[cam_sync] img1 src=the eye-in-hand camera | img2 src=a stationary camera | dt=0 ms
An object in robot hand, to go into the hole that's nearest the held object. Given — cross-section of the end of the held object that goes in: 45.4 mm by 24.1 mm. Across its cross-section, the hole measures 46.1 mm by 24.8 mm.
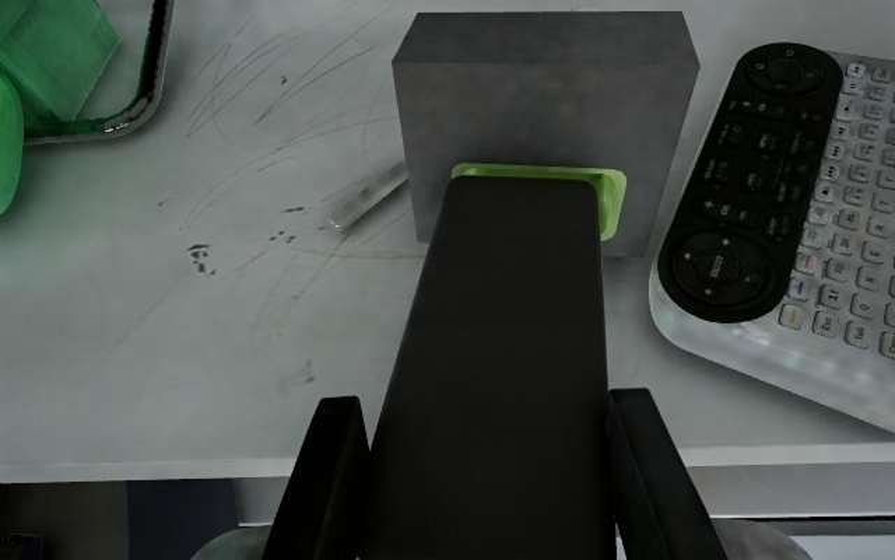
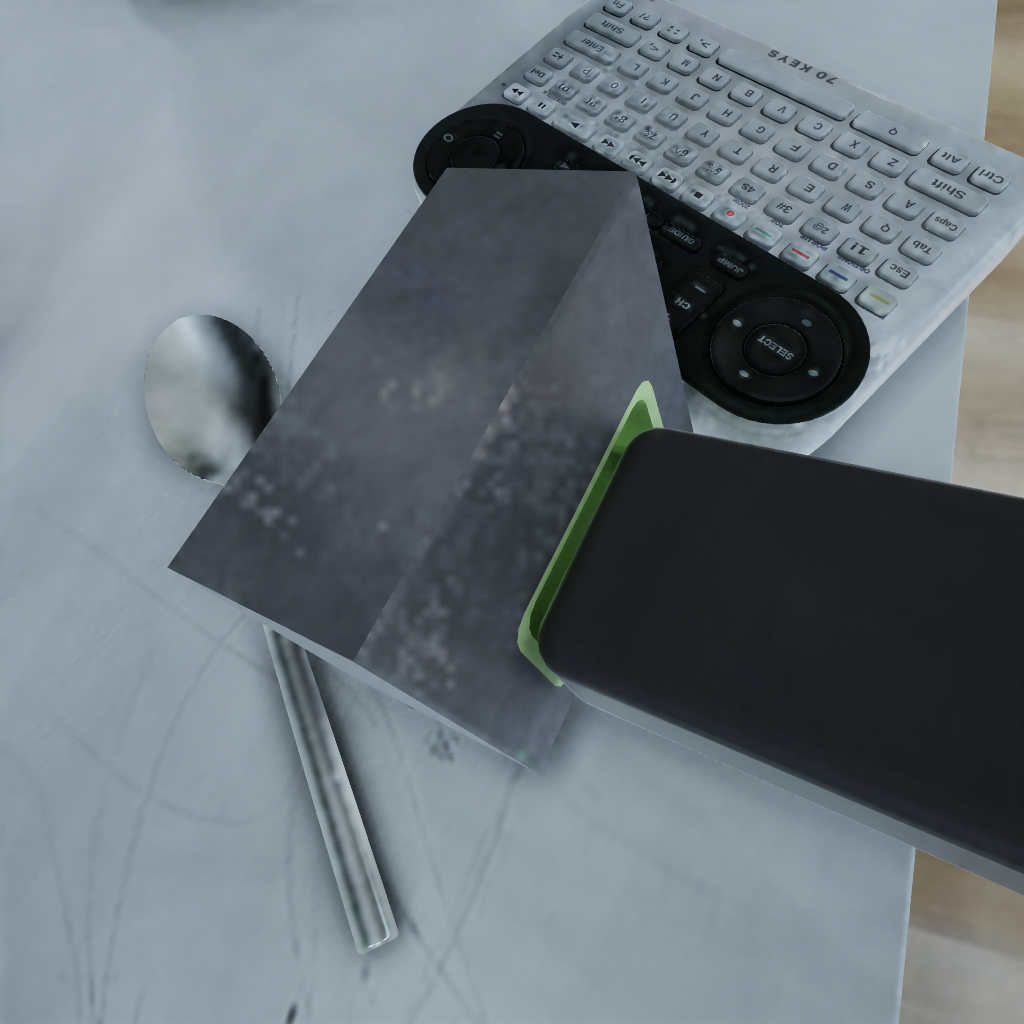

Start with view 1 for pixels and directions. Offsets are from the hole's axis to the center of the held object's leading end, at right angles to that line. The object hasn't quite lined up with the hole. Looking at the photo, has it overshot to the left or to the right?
It has overshot to the left.
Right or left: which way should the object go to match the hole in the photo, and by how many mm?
Right, 4.4 mm
